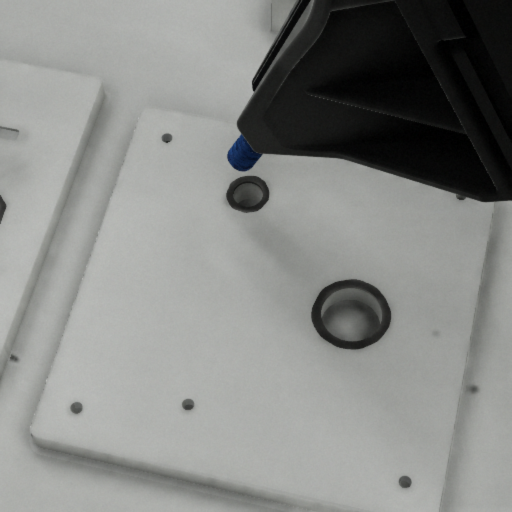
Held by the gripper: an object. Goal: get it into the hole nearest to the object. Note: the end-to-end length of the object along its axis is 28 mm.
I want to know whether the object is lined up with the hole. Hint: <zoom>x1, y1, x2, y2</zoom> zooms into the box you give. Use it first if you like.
<zoom>180, 130, 290, 240</zoom>
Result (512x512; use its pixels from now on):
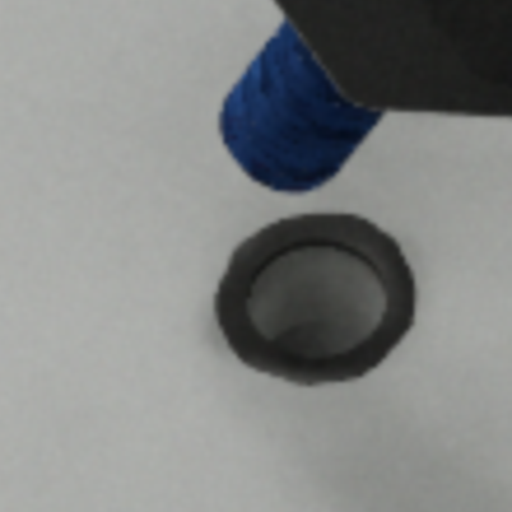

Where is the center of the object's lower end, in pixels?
(279, 137)

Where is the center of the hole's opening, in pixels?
(316, 297)

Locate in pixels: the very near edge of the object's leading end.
(280, 197)

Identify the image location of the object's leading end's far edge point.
(278, 78)

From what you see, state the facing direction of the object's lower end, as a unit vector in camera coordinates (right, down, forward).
[-0.35, 0.40, 0.85]

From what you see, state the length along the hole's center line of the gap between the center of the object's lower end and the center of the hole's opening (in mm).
18.2

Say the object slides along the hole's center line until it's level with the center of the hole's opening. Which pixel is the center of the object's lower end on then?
(288, 295)

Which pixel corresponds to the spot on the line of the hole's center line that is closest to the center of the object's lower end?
(309, 139)

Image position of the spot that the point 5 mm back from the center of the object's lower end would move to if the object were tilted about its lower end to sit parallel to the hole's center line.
(277, 91)

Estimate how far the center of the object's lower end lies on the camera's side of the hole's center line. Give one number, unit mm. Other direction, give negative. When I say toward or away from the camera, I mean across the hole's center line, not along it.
-0.3

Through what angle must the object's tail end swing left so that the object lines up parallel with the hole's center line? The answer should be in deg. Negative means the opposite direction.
21.3

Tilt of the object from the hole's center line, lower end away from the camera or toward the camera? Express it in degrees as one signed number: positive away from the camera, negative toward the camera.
5.2

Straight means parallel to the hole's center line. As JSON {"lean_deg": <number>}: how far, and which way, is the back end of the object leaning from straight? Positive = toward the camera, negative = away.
{"lean_deg": 5.2}
